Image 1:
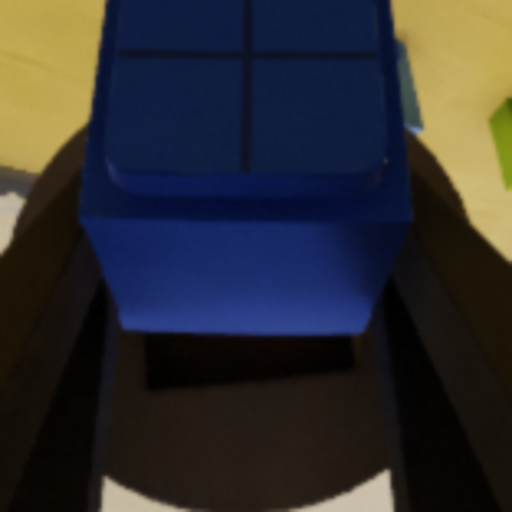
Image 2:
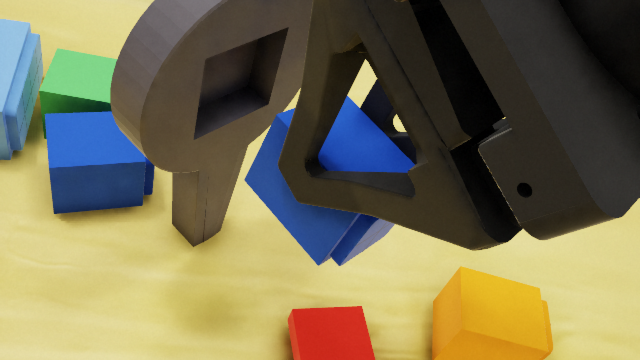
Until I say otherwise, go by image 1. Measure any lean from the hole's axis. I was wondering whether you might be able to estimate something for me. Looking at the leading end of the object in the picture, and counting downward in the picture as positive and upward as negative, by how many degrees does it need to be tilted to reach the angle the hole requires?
-5°
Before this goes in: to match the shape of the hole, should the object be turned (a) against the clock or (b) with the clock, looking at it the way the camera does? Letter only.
a
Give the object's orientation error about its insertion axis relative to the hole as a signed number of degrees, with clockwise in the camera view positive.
7°
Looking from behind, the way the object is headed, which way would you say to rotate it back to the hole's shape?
Counterclockwise.
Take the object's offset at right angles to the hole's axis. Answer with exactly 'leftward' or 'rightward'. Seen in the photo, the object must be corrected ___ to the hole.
leftward
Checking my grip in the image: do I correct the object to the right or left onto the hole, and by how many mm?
Left, 1 mm
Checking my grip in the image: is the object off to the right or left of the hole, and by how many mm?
Right, 1 mm
